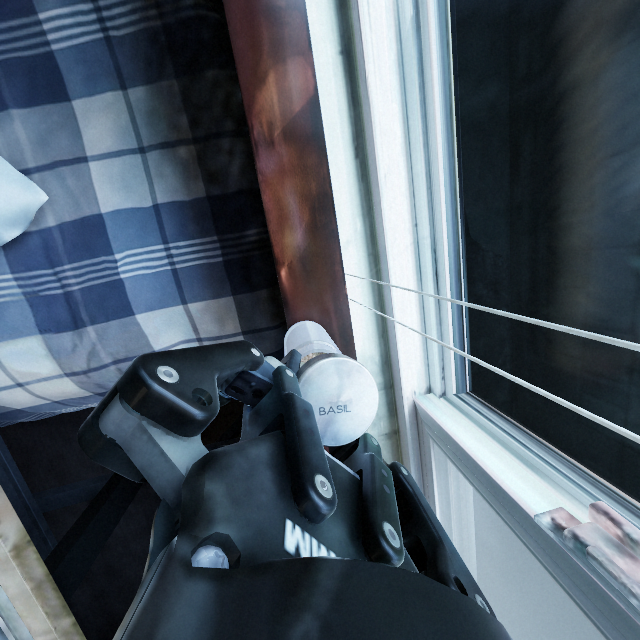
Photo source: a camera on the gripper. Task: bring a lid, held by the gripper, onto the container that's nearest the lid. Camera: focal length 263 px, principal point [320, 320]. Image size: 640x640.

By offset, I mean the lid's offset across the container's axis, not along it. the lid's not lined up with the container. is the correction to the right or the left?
to the left
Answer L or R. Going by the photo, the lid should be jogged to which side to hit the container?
L
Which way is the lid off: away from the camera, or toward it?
toward
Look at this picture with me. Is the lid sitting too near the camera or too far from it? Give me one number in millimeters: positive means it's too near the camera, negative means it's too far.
+3.2 mm
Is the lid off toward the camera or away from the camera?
toward the camera
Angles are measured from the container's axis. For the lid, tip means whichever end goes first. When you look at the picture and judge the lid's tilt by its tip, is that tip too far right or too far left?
The tip is too far left.
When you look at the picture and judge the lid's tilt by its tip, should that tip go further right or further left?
The tip should go further right.
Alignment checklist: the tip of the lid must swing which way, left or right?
right
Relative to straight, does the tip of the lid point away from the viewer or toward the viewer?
away
